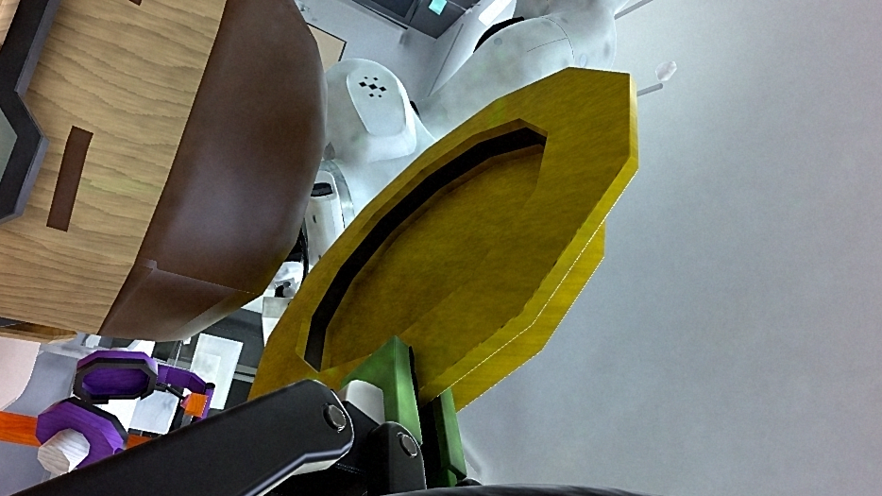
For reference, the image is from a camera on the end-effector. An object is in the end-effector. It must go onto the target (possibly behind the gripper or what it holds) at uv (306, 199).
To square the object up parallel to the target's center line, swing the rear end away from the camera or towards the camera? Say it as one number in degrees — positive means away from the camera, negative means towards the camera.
-4

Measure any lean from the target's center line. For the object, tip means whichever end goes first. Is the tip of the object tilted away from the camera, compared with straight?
No

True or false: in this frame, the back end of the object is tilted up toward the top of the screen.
False

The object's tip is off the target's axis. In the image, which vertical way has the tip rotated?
Up

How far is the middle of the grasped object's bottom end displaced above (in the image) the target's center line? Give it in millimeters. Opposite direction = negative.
-0.7
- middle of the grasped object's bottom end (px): (406, 235)
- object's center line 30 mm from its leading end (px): (450, 279)
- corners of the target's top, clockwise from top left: (331, 130), (293, 253), (285, 258), (316, 156)
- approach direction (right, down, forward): [-0.91, -0.29, -0.29]
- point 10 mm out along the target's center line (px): (329, 207)
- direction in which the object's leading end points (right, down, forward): [-0.68, -0.65, -0.35]
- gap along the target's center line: 45.2 mm
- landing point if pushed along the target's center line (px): (305, 201)
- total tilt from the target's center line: 25 degrees
